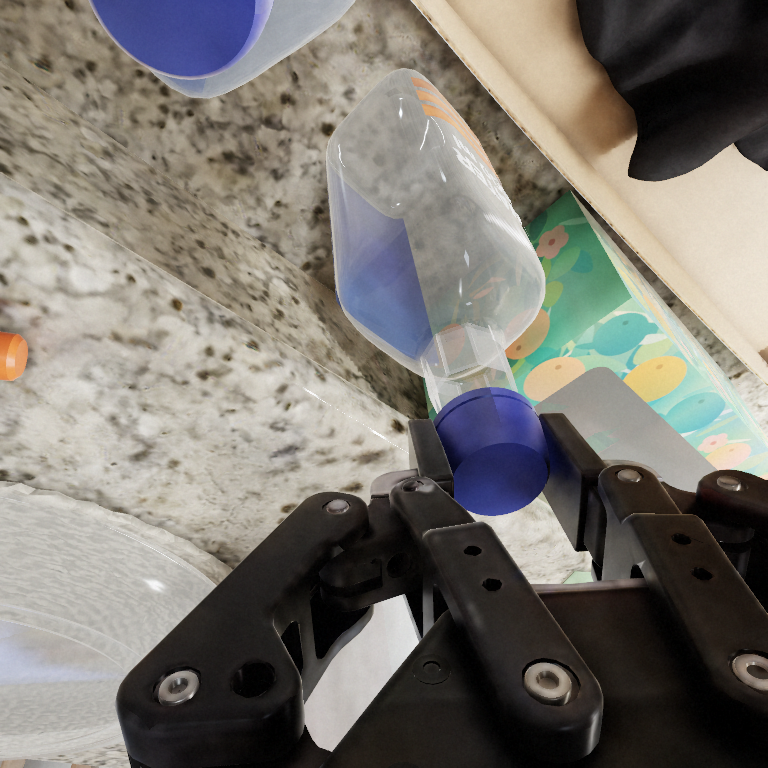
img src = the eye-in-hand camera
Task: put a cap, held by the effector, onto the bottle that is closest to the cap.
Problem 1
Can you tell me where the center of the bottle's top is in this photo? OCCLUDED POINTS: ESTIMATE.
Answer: (473, 394)
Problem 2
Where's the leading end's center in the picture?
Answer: (483, 431)
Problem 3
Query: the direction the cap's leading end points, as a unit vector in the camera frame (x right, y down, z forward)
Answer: [-0.06, -0.53, 0.85]
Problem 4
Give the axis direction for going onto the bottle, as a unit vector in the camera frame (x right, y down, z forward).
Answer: [-0.11, -0.69, 0.72]
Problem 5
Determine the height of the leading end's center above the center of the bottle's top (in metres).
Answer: 0.0070
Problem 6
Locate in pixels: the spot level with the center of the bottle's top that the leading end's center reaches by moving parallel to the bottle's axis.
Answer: (478, 413)
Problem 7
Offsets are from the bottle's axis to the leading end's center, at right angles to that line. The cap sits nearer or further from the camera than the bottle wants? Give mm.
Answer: Further, 8.6 mm.
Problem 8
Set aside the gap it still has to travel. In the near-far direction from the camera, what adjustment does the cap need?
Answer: Move it nearer the camera.
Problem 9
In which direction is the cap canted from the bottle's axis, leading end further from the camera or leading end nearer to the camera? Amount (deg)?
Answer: 12° further
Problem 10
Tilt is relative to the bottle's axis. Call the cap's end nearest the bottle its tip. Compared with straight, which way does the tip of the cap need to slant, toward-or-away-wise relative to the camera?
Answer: Toward the camera
